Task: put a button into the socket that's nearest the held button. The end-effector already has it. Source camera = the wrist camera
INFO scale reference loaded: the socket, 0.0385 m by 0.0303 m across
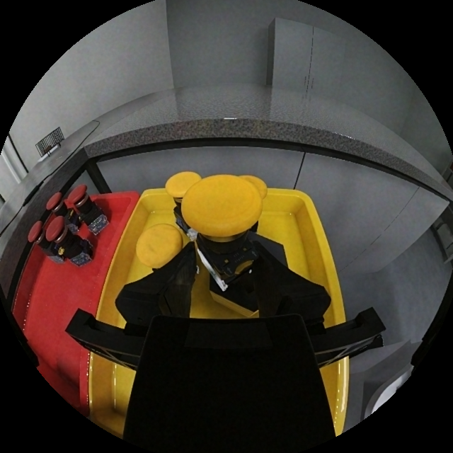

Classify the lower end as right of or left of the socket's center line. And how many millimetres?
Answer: Left, 19.2 mm
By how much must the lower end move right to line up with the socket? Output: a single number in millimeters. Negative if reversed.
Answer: 19.2
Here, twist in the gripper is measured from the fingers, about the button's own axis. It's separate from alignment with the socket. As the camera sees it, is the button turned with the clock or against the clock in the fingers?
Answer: against
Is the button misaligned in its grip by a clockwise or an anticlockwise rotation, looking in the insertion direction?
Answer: Anticlockwise
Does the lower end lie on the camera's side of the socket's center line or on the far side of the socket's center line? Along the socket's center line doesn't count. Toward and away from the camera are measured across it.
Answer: Camera's side
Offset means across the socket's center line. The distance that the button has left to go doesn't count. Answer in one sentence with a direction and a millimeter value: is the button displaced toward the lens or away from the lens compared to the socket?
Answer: It is displaced 4.5 mm toward the lens.
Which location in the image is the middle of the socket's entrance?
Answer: [250, 266]
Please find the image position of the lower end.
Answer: [226, 266]
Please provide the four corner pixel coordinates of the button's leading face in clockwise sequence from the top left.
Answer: [201, 261], [229, 244], [252, 271], [223, 291]
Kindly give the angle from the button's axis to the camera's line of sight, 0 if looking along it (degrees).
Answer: 24°
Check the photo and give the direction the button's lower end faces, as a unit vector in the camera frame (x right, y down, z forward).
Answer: [0.03, 0.62, 0.79]
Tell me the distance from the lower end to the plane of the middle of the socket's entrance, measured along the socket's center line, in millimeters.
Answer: 4.0 mm
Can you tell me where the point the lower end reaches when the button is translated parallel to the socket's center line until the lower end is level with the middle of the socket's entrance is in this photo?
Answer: [226, 268]
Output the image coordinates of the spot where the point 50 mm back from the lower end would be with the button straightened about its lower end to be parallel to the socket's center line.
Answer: [225, 229]
